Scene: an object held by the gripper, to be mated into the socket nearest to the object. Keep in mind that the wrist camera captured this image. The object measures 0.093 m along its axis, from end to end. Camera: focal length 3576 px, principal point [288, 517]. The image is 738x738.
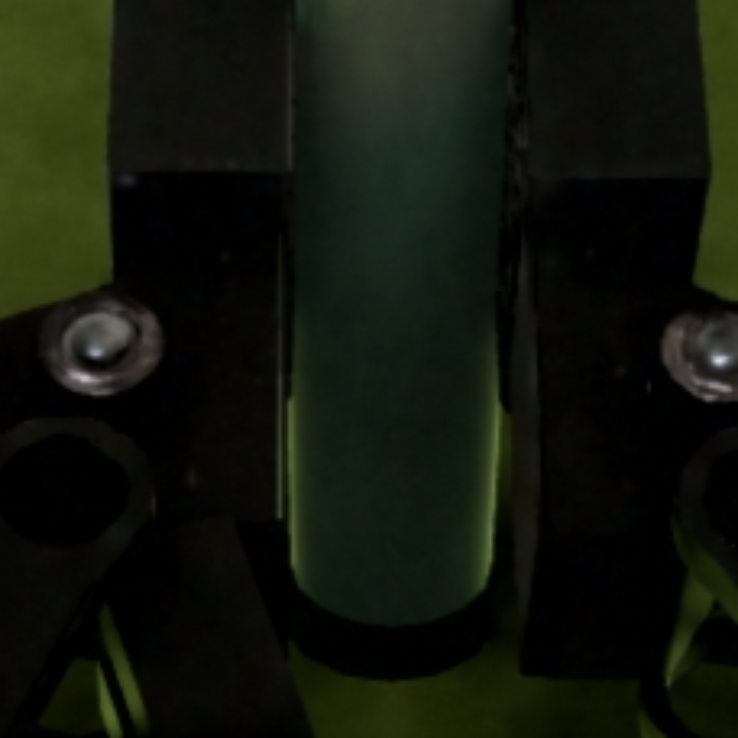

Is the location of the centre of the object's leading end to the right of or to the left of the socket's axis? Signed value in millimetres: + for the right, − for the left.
+0.1
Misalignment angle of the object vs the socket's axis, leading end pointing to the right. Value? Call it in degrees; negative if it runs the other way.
0
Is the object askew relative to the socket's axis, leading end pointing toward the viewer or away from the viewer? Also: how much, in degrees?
toward, 5°
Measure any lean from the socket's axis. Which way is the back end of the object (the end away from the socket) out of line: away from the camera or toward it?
Away from the camera
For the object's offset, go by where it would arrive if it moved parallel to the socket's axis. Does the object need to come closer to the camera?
Yes.
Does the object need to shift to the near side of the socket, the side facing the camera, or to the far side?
near
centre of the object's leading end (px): [390, 578]
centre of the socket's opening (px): [388, 597]
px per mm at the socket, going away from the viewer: 14.0
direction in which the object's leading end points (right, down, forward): [0.00, 0.78, 0.62]
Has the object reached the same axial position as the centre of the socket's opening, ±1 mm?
yes
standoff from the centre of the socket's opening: 0.7 mm
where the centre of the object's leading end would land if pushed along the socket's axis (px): [390, 588]
